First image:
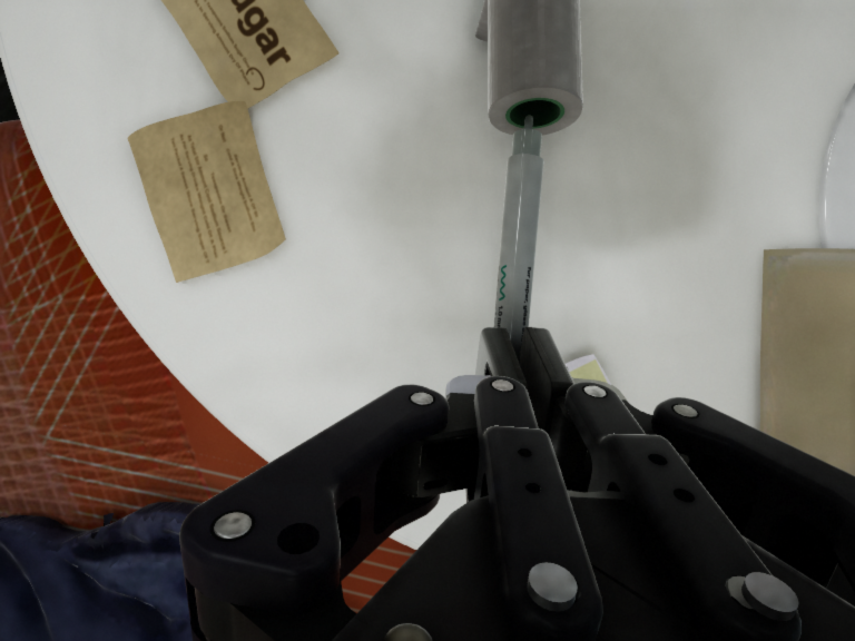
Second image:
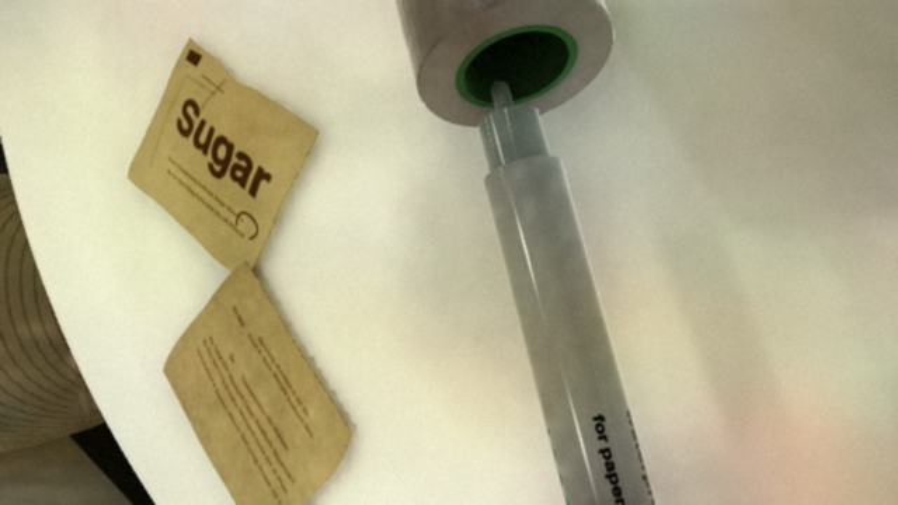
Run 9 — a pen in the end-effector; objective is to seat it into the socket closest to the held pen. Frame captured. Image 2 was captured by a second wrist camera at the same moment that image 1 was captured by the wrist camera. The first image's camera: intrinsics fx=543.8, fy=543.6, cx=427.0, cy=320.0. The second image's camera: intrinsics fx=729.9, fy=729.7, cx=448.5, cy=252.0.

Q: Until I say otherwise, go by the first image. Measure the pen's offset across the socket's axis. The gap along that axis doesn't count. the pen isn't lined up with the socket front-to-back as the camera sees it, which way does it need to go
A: back, away from the camera
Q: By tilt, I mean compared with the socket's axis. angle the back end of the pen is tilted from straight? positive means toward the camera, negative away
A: -4°
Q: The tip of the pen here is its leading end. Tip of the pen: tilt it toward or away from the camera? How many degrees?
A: Away, 4°
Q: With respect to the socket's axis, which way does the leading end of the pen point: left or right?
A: right
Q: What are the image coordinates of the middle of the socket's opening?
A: (534, 114)
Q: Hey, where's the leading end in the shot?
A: (529, 115)
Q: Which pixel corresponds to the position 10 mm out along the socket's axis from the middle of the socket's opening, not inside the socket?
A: (535, 142)
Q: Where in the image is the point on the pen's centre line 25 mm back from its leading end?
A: (522, 189)
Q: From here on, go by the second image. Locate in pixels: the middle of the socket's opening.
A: (516, 69)
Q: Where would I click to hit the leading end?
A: (497, 81)
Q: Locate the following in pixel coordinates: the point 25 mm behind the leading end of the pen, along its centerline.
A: (538, 235)
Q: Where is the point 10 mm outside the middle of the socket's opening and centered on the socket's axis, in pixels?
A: (534, 122)
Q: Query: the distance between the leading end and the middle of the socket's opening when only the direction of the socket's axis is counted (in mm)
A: 2.1
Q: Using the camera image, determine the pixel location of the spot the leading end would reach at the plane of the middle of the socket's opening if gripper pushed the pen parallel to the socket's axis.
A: (494, 70)
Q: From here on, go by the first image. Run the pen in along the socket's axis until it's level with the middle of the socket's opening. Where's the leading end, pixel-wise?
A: (529, 109)
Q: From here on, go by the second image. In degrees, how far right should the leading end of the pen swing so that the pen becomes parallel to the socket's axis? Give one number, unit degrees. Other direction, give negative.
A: -2
